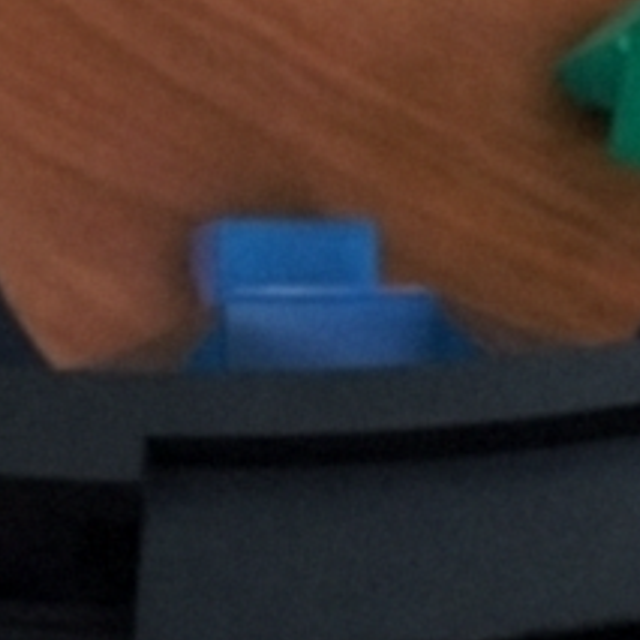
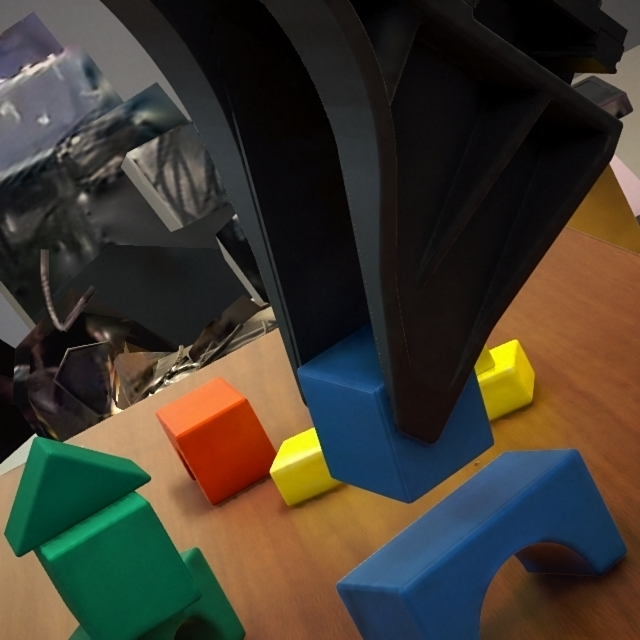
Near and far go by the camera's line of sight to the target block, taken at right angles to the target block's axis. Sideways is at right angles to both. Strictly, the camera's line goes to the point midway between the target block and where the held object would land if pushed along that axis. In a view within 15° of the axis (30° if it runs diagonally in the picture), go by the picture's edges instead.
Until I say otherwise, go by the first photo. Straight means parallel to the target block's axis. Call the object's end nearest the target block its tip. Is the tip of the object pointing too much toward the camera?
No
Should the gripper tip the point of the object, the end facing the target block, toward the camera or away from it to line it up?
Toward the camera
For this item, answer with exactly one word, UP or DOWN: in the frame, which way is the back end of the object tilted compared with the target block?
DOWN
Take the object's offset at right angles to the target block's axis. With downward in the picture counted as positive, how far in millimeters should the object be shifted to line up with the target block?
+3.7 mm
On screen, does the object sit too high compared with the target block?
Yes
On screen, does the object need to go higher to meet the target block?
No
